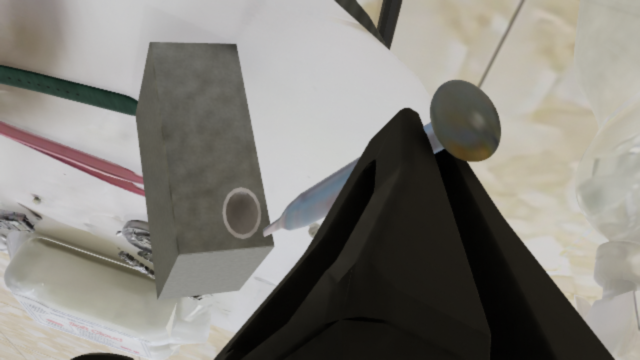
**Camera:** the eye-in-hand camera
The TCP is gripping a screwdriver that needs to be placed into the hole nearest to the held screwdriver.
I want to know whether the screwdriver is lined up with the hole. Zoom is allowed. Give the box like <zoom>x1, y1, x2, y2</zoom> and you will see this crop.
<zoom>170, 170, 320, 320</zoom>
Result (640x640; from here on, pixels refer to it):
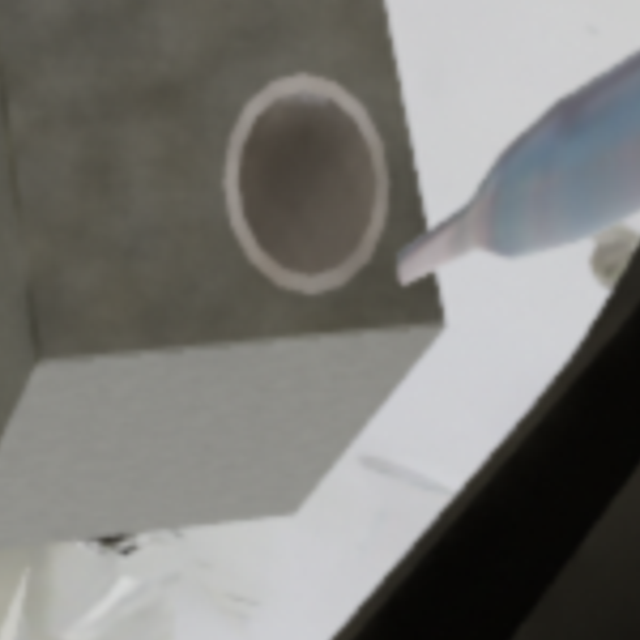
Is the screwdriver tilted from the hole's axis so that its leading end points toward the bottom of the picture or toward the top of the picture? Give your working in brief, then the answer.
Leading end at (403, 266)
30 mm back along its center line: (561, 180)
If it were straight, that would be at (515, 113)
The difference has a component of 56.9 px toward the bottom of the picture
At about 13.41 px/mm, that's 56.9 / 13.41 = 4.2 mm
Its rear end leans asin(4.2 / 30) = 8° that way, so its leading end points toward the top of the picture
=> up
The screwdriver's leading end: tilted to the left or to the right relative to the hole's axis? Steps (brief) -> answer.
Leading end at (403, 266)
30 mm back along its center line: (561, 180)
If it were straight, that would be at (515, 113)
The difference has a component of 50.0 px to the right
At about 14.14 px/mm, that's 50.0 / 14.14 = 3.5 mm
Its rear end leans asin(3.5 / 30) = 7° that way, so its leading end points to the left
=> left
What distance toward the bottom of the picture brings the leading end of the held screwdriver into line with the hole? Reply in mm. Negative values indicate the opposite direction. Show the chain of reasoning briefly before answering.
Leading end at (403, 266), hole at (307, 182)
Gap along the axis ≈ 2.4 mm
Pushed straight in, it lands at (395, 277)
Its miss has a component of 84.2 px toward the bottom of the picture
Scale that way ≈ 11.93 px/mm
Offset = 84.2 / 11.93 = 7.1 mm
=> -7.1
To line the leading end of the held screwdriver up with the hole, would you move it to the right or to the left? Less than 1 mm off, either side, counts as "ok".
left
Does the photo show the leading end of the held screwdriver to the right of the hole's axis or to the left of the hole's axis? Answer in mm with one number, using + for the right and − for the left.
+7.3
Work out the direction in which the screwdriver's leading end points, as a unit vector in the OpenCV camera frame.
[-0.43, 0.26, 0.86]
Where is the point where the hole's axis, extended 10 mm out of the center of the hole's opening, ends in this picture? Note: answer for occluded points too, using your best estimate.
(337, 132)
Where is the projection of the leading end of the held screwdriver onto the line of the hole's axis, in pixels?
(314, 170)
